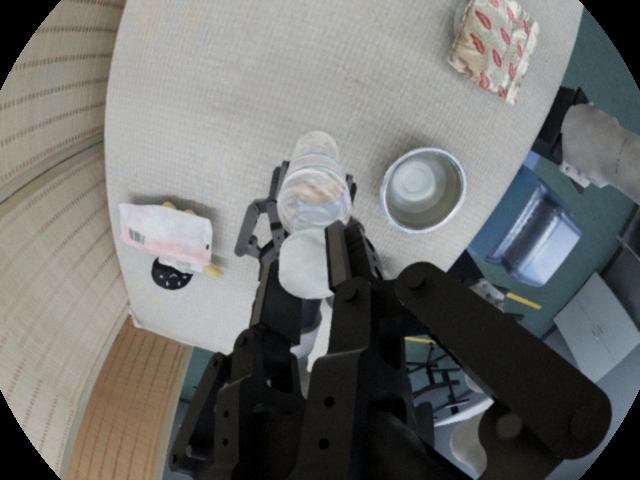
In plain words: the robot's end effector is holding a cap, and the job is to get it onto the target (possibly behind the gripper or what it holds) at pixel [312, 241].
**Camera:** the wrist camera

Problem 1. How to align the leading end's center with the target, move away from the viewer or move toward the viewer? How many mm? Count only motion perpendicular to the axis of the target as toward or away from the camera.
15 mm away
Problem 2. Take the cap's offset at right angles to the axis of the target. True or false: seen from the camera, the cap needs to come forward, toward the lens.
False
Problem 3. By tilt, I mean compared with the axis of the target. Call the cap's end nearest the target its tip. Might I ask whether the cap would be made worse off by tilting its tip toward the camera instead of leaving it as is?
Yes
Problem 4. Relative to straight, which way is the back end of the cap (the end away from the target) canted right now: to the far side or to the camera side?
Far side
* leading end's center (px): [312, 254]
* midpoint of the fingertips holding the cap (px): [312, 265]
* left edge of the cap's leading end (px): [279, 254]
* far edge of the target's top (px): [312, 257]
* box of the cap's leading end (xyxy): [280, 228, 344, 275]
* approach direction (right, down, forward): [-0.01, -0.59, 0.81]
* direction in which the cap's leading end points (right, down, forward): [-0.05, -0.65, 0.76]
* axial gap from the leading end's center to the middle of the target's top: 31 mm
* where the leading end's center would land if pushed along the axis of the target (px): [313, 220]
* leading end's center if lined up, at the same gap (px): [312, 276]
